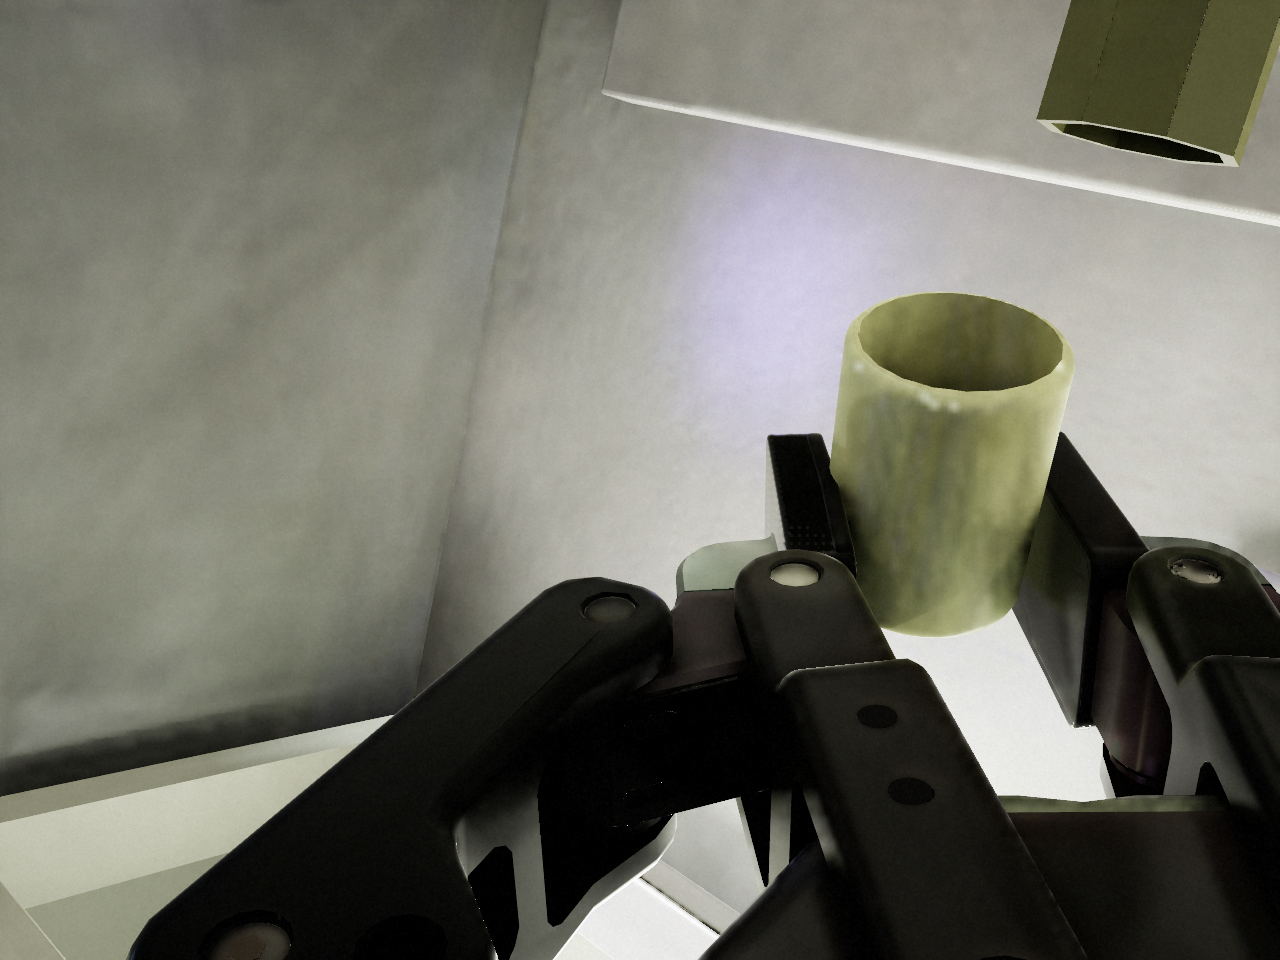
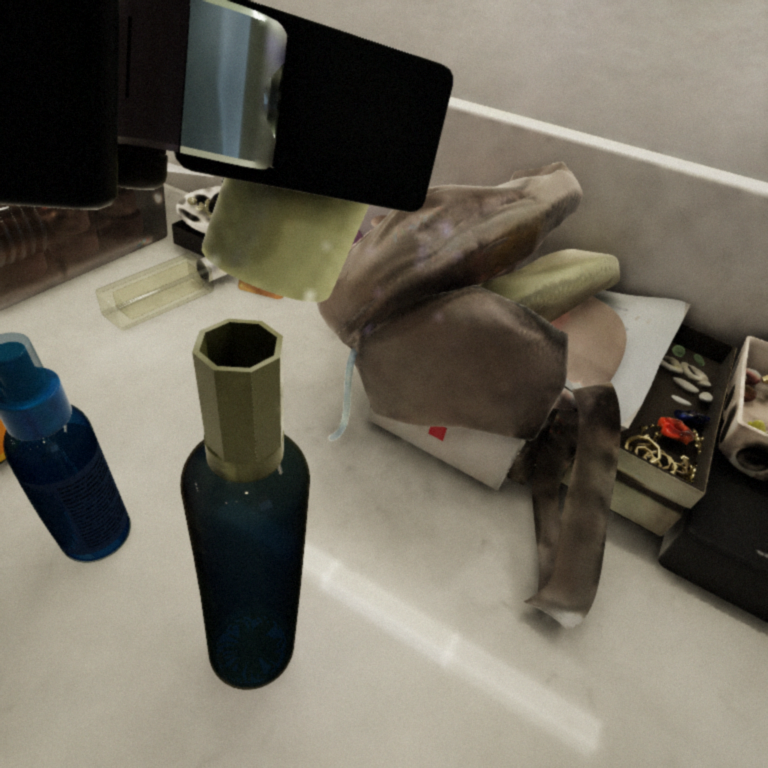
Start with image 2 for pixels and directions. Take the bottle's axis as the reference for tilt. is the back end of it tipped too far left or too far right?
right
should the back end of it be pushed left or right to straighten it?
left
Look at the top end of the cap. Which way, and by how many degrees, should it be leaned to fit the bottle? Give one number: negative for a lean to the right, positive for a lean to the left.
+21°
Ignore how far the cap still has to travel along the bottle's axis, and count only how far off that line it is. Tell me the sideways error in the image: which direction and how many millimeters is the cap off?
Right, 6.3 mm
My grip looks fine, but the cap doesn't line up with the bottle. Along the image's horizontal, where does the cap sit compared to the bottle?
To the right of it.
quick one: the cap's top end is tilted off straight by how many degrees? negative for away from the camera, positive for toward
-17°
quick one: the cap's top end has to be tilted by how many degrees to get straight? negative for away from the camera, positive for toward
+17°
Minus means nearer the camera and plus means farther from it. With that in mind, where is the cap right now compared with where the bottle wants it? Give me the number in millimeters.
-9.9 mm
